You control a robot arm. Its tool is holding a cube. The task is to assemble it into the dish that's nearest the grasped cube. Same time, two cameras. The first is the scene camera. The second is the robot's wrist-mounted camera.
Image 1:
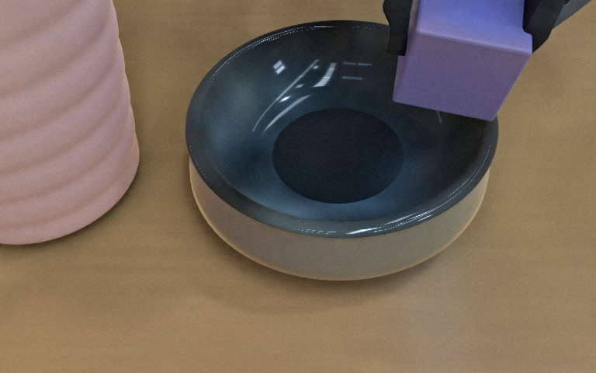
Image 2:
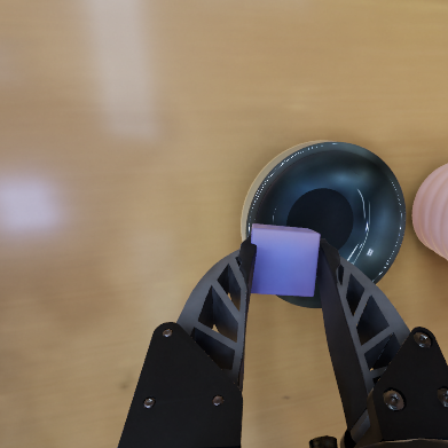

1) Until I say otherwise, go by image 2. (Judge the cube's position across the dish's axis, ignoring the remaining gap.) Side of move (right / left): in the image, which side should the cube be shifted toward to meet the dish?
Right

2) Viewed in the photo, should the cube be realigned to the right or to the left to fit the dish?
Right

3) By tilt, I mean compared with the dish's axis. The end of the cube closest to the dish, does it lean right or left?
It leans right.

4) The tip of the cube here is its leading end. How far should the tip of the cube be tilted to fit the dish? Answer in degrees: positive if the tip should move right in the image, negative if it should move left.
-5°

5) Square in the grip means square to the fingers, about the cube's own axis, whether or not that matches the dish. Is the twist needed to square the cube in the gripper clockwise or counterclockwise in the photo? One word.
counterclockwise

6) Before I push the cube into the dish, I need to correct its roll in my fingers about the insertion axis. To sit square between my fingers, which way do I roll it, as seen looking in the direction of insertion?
Counterclockwise

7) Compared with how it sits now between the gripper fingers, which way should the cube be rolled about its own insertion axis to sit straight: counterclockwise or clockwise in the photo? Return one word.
counterclockwise

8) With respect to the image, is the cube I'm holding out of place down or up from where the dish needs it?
down

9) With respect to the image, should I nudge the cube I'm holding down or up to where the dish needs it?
up

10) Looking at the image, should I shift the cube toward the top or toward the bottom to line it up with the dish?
Shift it toward the top of the image.

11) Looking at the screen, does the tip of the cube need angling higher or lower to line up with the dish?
Higher

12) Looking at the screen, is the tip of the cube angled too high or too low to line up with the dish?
Too low
